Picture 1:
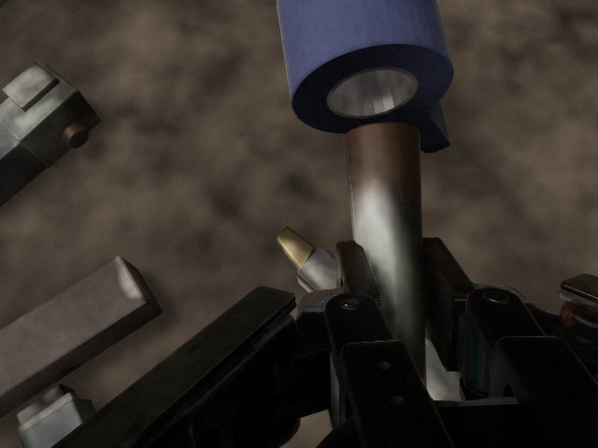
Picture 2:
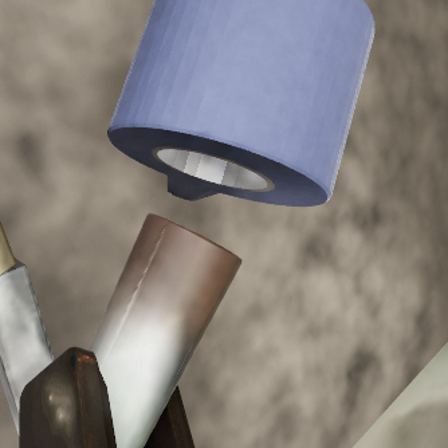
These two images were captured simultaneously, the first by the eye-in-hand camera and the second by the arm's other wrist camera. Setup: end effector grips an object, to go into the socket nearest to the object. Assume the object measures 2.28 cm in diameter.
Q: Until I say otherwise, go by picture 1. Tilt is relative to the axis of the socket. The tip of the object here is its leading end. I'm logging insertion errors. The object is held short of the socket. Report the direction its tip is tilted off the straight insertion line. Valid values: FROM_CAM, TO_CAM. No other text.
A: TO_CAM
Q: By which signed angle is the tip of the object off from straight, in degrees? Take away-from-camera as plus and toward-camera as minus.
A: -5°
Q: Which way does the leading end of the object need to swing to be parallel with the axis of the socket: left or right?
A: Left
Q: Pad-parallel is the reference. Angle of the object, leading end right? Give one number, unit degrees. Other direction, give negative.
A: 1
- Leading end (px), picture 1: (380, 136)
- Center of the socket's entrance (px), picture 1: (371, 94)
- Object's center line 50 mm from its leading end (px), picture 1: (391, 304)
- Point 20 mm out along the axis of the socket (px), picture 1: (383, 152)
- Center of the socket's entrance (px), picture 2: (210, 170)
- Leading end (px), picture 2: (194, 235)
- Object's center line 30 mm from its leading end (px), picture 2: (132, 361)
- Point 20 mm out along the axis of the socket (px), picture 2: (184, 254)
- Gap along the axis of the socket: 15.5 mm
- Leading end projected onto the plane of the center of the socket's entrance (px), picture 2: (214, 170)
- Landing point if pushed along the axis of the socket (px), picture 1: (371, 91)
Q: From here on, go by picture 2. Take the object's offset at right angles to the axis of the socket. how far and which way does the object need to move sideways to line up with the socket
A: 0.9 mm left
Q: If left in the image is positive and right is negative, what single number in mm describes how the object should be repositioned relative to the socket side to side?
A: +0.9 mm
